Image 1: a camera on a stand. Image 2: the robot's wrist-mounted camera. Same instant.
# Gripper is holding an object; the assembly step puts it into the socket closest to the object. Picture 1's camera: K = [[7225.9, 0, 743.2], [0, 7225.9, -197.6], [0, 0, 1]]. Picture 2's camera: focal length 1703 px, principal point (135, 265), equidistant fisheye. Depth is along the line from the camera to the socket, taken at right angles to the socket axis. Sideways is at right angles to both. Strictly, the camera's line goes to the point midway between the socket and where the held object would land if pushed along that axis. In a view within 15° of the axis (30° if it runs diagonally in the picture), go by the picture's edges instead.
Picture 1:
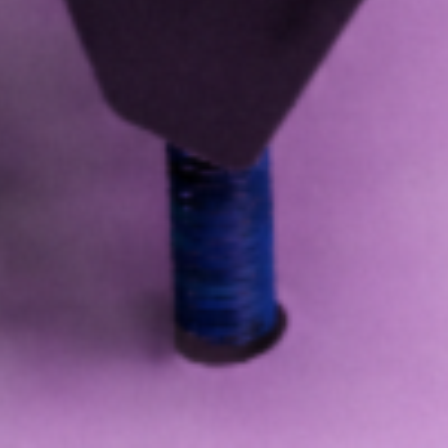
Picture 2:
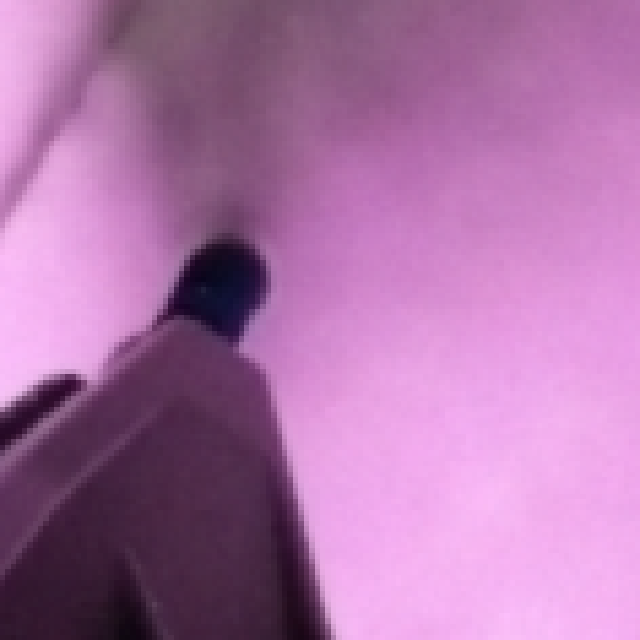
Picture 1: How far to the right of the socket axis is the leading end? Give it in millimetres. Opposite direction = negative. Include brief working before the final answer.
Leading end at (225, 318), socket at (230, 328)
Gap along the axis ≈ 0.9 mm
Pushed straight in, it lands at (227, 327)
Its miss has a component of 2.1 px to the left
Scale that way ≈ 12.79 px/mm
Offset = 2.1 / 12.79 = 0.2 mm
So: -0.2
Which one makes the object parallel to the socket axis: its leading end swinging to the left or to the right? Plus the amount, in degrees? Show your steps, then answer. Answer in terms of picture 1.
Leading end at (225, 318)
10 mm back along its center line: (221, 210)
If it were straight, that would be at (202, 218)
The difference has a component of 19.9 px to the right
At about 12.92 px/mm, that's 19.9 / 12.92 = 1.5 mm
Its rear end leans asin(1.5 / 10) = 9° that way, so its leading end points to the left
So: 9° right
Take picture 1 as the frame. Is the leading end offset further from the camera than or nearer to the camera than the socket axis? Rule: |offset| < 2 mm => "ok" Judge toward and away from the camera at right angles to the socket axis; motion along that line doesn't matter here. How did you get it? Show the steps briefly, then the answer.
Picture 1: leading end at (225, 318), socket at (230, 328)
Picture 2: leading end at (224, 277), socket at (228, 275)
Let g be the gap along the axis, d the offset away from picture 1's camera, and s the offset to the right in picture 1
s ≈ -0.2 mm
In picture 1 it looks 0.8 mm out along the axis: 0.79 g + 0.61 d = 0.8
In picture 2 it looks 0.4 mm out along the axis: 0.57 g - 0.82 d + 0.07 s = 0.4
Solving: g = 0.9 mm, d = 0.1 mm
So: ok
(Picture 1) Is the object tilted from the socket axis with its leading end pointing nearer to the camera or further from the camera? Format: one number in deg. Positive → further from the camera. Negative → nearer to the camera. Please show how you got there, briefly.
If it were straight, the object would be seen about 53° from end-on
It's seen about 56° from end-on
Its rear end leans 56 - 53 = 3° further from the camera, so its leading end points nearer to the camera
So: -3
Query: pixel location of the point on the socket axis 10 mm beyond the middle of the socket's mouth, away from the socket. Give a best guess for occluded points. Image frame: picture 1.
(206, 228)
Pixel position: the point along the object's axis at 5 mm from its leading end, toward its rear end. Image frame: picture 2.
(212, 302)
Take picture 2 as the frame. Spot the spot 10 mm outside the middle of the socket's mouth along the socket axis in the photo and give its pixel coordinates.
(187, 319)
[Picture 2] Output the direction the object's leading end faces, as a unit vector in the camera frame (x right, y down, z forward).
[0.29, -0.49, 0.83]
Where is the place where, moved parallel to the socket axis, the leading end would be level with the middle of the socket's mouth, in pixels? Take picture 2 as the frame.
(228, 273)
